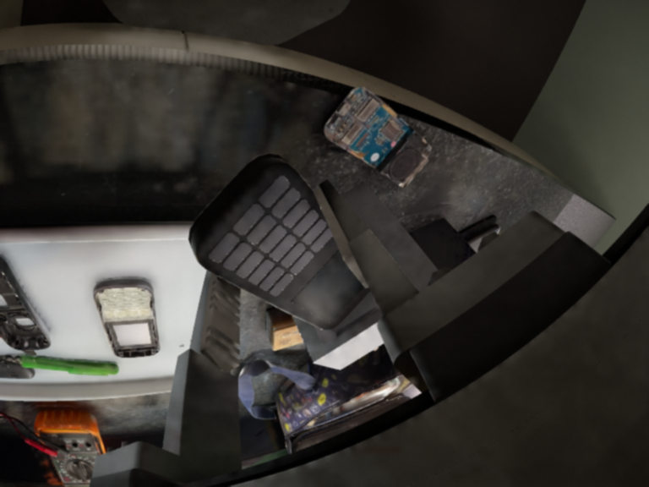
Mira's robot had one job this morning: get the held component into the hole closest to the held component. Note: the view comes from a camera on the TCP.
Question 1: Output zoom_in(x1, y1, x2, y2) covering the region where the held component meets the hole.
zoom_in(160, 150, 440, 430)
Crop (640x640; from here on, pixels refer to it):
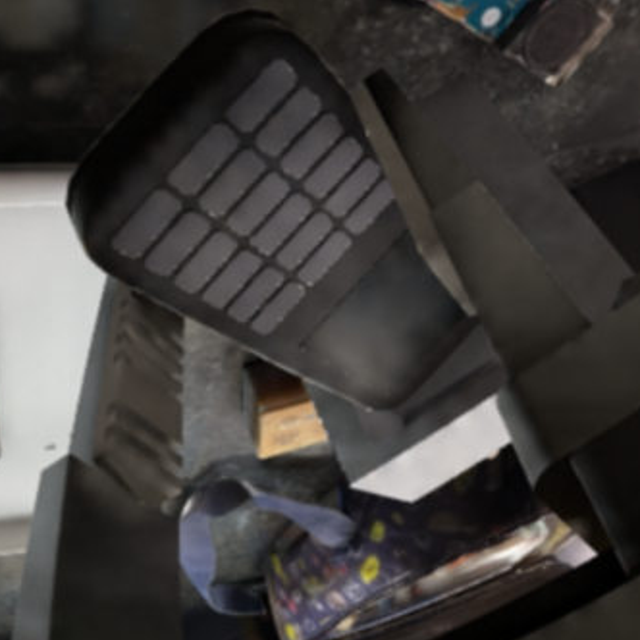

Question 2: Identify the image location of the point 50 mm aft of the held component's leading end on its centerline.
[338, 264]

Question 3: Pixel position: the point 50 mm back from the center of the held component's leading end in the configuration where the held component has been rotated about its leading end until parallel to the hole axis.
[341, 262]

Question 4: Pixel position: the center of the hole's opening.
[435, 370]

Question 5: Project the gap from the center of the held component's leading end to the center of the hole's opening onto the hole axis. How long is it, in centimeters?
0.3 cm

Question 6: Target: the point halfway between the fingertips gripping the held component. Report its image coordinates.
[258, 200]

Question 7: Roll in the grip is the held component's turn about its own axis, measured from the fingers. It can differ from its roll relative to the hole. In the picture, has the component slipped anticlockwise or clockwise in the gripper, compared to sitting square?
anticlockwise

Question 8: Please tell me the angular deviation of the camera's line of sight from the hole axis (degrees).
26 degrees

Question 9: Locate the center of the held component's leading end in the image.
[434, 340]

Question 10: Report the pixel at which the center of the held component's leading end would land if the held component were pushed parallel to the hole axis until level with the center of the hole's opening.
[438, 343]

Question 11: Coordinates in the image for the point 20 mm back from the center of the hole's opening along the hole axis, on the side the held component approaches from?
[403, 348]

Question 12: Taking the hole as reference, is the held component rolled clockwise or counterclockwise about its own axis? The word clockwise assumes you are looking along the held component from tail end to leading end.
Counterclockwise

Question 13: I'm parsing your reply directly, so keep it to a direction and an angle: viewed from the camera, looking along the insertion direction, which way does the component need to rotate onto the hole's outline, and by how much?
clockwise 13°

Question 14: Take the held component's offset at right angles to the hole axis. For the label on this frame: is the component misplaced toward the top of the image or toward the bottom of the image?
Top
